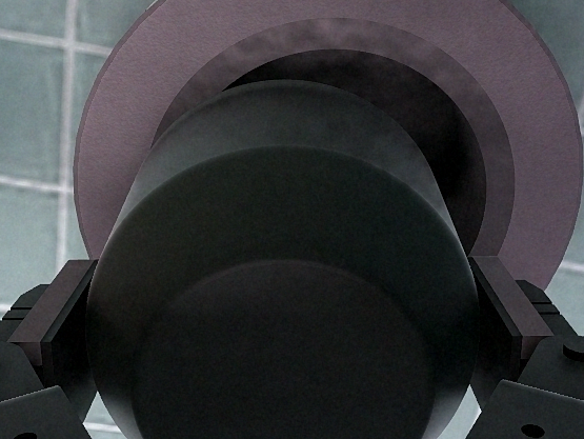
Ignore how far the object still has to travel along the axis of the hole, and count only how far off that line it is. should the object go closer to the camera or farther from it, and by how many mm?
closer to the camera, 5 mm
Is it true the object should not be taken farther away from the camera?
Yes
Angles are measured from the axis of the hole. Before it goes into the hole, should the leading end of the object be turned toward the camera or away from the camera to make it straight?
toward
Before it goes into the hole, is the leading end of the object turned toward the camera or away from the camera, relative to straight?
away
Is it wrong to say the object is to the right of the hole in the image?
Yes
